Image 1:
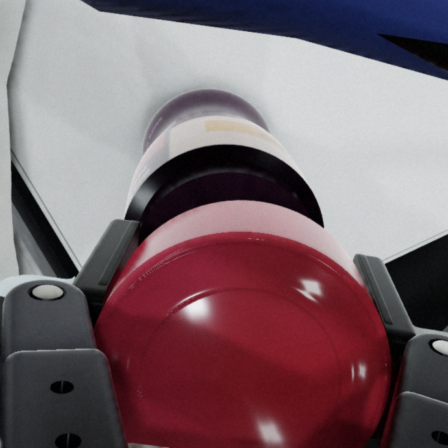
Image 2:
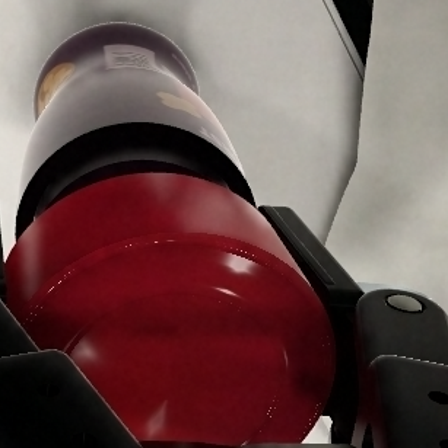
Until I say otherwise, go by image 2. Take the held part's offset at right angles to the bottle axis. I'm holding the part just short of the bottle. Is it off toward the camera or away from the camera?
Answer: It's off toward the camera.
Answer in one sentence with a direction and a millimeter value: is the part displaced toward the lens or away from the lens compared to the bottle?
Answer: It is displaced 3 mm toward the lens.
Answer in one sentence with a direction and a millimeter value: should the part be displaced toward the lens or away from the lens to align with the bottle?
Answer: It should be displaced 3 mm away from the lens.
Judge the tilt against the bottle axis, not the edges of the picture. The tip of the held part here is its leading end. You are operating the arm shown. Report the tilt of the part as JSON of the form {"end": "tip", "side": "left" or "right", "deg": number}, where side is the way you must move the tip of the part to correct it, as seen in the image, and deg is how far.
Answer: {"end": "tip", "side": "right", "deg": 5}
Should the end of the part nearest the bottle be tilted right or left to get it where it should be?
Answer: right
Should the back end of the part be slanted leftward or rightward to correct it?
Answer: It should be slanted leftward.
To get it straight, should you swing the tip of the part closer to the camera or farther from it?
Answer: farther
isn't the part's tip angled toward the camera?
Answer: yes
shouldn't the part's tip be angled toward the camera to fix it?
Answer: no
